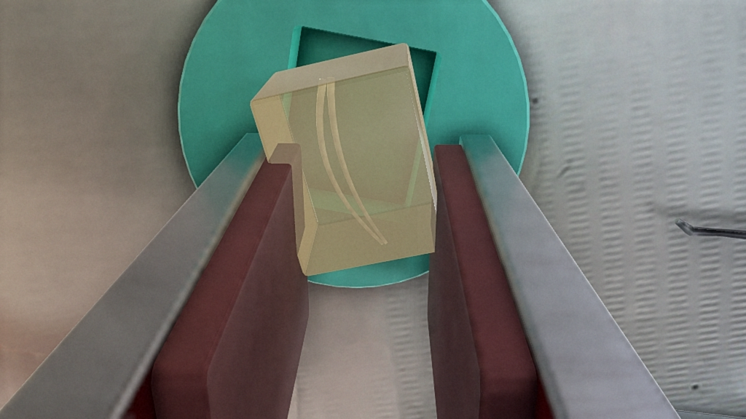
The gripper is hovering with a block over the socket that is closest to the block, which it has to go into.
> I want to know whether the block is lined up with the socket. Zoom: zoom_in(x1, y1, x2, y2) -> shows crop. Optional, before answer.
zoom_in(100, 0, 510, 410)
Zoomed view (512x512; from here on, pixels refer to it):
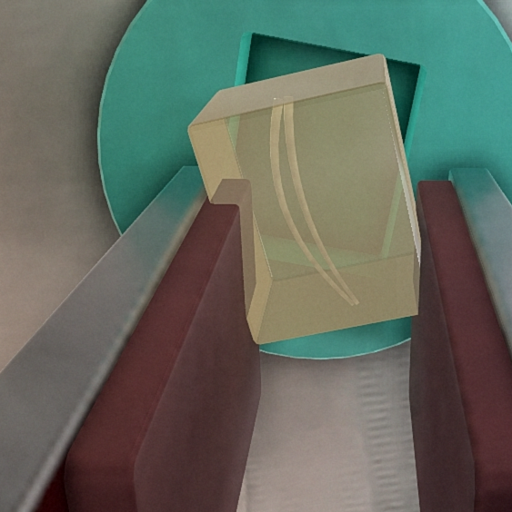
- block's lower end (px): (324, 173)
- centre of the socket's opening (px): (315, 161)
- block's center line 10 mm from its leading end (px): (318, 207)
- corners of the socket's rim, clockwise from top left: (242, 30), (428, 66), (382, 279), (211, 248)
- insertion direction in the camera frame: [0.02, -0.31, 0.95]
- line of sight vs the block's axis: 17.7 degrees
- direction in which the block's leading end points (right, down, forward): [0.03, -0.40, 0.91]
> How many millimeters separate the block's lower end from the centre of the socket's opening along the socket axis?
Can't tell exactly from nearly end-on: probably 0 to 6 mm. A look from the side would settle it.
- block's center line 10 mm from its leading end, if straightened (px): (319, 196)
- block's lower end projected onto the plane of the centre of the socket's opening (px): (325, 166)
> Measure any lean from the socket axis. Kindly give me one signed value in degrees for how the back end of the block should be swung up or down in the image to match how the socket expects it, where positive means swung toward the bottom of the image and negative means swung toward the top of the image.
-5.7°
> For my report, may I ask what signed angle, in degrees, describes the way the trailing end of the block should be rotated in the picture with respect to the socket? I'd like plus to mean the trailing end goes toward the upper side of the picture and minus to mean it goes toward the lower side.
+5.7°
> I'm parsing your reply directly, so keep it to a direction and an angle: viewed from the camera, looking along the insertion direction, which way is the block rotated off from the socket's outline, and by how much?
counterclockwise 23.4°
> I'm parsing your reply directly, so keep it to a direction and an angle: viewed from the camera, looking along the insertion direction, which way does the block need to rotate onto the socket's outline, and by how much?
clockwise 23.4°
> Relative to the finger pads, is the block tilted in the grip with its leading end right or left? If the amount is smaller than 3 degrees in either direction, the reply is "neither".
neither
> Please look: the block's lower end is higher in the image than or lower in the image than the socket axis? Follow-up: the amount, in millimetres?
0.6 mm lower
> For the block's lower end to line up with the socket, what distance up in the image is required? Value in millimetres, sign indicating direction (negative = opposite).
+0.6
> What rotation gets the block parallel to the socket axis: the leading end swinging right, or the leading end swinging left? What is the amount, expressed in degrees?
0.7 degrees left
